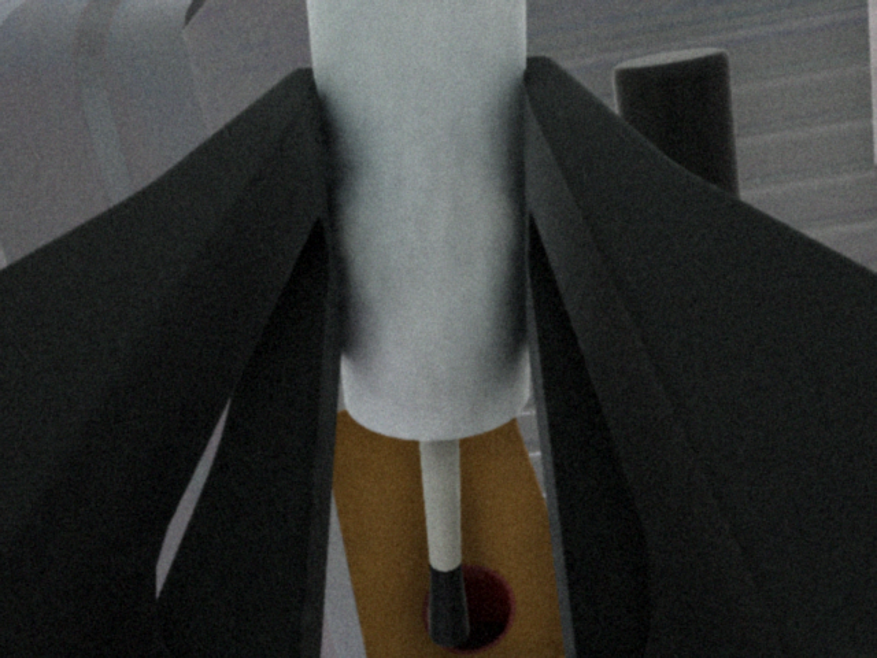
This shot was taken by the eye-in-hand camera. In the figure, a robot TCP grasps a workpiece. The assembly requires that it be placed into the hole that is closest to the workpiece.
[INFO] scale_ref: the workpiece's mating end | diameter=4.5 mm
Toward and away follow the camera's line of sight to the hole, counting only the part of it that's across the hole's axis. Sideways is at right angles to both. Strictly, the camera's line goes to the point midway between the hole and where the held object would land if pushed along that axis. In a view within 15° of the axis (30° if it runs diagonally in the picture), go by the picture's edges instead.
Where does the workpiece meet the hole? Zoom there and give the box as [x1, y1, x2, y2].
[320, 318, 660, 658]
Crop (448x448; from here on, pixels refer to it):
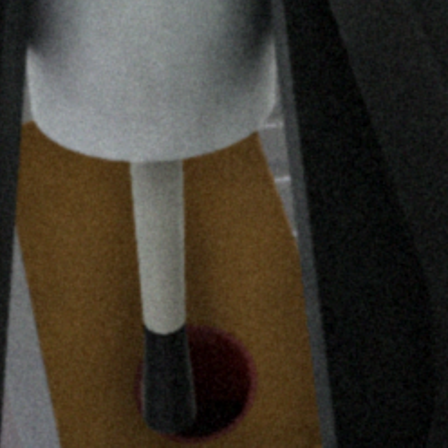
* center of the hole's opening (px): (195, 382)
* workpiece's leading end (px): (169, 416)
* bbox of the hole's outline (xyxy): [140, 330, 250, 437]
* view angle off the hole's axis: 25 degrees
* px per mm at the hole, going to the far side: 10.2
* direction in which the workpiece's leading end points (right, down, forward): [0.04, 0.91, 0.42]
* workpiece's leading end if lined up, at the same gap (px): (184, 356)
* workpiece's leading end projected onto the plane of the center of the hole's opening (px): (180, 441)
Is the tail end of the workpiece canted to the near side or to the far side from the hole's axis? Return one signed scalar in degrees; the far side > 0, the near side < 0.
23
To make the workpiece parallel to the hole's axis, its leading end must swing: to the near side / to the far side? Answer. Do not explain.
far side
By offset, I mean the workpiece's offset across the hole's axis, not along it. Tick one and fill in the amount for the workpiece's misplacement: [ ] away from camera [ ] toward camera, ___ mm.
Toward camera, 4.6 mm
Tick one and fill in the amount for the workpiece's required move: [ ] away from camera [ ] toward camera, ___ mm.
Away from camera, 4.6 mm
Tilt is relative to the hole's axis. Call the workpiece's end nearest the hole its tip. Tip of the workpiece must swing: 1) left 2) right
2
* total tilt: 27 degrees
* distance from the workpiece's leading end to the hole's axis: 5.6 mm
